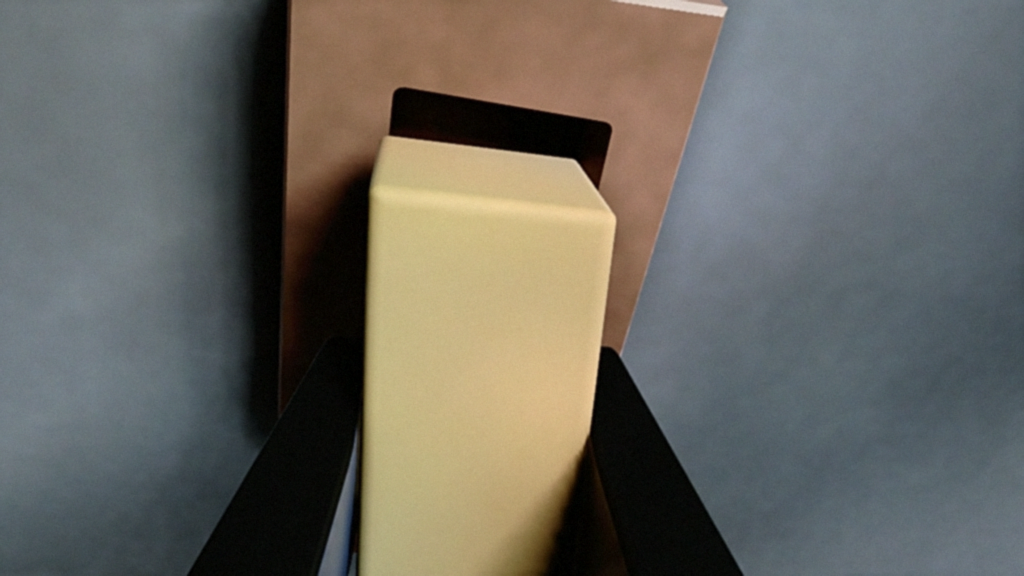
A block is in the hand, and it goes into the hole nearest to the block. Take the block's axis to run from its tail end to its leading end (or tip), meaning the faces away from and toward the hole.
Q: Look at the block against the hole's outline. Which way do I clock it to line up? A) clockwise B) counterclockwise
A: A
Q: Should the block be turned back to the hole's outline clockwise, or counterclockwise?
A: clockwise
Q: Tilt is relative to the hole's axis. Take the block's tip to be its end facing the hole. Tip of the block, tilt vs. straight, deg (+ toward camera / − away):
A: -13°
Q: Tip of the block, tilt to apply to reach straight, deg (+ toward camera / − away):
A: 13°
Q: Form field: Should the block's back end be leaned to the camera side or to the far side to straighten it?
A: The back end should be leaned 13° to the far side.
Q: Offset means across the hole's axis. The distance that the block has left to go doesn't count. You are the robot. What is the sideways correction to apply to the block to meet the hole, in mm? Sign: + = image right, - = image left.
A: +1.5 mm
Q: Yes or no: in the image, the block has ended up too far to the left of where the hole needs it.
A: Yes
